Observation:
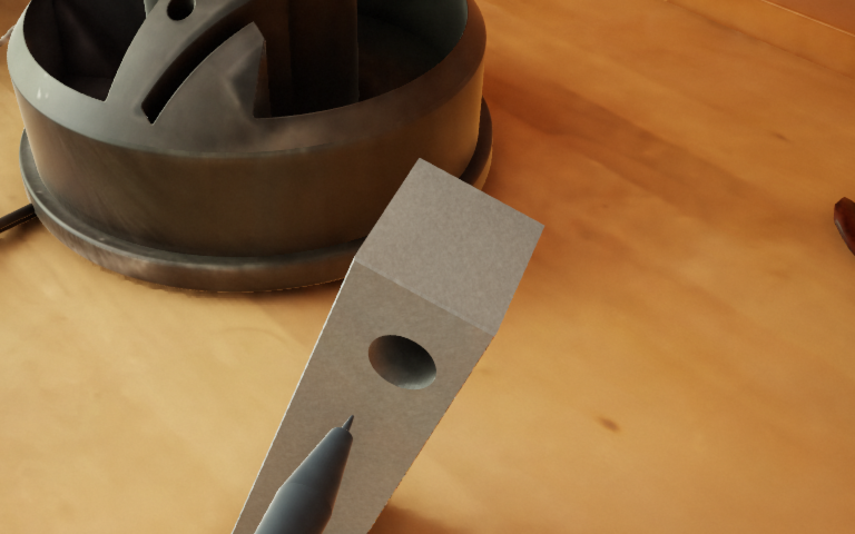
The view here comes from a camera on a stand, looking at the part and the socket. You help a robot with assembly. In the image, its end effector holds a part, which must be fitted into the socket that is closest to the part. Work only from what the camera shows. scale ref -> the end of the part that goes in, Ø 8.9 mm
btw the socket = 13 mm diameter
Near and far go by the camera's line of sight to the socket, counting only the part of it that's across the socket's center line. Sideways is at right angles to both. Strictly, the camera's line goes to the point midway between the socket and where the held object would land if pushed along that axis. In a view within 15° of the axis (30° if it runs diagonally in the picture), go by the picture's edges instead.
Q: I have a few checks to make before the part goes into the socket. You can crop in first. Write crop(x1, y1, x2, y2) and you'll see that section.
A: crop(110, 194, 450, 534)
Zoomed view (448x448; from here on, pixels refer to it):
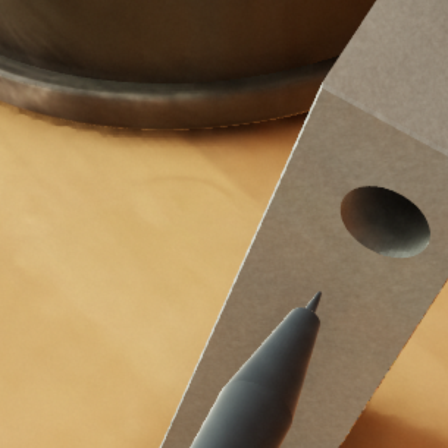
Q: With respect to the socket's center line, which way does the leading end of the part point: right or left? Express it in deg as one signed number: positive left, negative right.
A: 0
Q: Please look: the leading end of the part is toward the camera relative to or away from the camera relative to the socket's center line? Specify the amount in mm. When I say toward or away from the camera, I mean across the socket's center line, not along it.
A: 1.5 mm toward
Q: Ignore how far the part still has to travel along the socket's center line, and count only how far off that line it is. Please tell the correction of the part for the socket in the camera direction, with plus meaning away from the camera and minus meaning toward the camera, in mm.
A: +1.5 mm
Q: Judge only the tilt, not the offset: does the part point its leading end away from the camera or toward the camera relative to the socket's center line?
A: Away
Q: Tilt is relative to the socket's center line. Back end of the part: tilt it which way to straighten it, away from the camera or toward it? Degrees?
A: Away from the camera, 4°
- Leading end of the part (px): [320, 292]
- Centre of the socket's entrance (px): [384, 222]
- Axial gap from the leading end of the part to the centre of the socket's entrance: 16.5 mm
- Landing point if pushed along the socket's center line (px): [368, 205]
